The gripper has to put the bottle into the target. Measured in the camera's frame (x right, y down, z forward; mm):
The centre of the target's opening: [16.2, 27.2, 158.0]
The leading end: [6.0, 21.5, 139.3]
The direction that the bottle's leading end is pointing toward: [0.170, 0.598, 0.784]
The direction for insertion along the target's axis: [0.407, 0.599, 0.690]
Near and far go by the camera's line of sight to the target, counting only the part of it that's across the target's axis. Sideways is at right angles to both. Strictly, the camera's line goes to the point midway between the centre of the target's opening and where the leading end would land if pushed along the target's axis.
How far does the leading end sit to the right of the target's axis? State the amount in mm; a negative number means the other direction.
-5
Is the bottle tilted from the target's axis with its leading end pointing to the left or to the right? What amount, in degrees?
left, 11°
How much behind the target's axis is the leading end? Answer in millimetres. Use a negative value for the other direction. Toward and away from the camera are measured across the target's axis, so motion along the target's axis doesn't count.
-6
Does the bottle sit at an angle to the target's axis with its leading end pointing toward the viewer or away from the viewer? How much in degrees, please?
away, 10°
